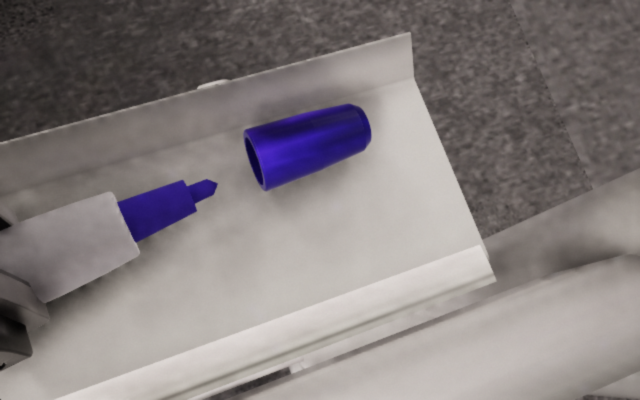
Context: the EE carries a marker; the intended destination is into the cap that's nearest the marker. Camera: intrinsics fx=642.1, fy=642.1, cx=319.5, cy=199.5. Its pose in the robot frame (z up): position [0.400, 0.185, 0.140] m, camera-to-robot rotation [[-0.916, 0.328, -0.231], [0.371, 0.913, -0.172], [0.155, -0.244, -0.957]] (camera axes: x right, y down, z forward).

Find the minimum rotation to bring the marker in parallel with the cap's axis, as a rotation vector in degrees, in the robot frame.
[0, 0, -5]

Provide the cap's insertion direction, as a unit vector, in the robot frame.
[-1.00, 0.00, 0.00]

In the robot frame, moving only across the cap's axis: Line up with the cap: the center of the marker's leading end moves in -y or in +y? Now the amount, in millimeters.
2.4 mm -y

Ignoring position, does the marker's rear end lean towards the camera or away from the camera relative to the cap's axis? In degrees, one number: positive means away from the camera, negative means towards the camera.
-1.5

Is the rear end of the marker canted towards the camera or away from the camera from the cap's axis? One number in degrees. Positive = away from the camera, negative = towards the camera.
-1.5

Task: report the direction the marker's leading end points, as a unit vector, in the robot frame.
[-1.00, -0.08, -0.01]

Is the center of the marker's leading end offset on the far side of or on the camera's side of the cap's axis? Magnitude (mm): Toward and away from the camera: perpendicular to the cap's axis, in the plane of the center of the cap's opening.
0.9 mm to the camera's side

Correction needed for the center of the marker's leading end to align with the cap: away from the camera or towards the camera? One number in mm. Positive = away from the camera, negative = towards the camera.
0.9

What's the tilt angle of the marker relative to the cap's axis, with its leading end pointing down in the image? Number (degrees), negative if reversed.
-4.5

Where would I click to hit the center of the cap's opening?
[254, 161]

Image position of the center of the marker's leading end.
[218, 183]

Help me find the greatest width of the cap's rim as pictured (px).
50

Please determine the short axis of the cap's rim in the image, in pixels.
8

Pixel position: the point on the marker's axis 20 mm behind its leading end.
[135, 219]

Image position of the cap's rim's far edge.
[250, 162]

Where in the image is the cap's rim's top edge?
[245, 137]

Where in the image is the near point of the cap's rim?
[258, 159]

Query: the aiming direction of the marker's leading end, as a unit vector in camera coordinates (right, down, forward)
[0.88, -0.40, 0.25]

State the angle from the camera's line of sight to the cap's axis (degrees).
80.9

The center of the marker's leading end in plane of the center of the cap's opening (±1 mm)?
No

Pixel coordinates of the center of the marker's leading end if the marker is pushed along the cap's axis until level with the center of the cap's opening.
[257, 170]

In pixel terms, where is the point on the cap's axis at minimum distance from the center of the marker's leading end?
[214, 174]

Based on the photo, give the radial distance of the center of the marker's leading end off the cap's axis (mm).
2.4
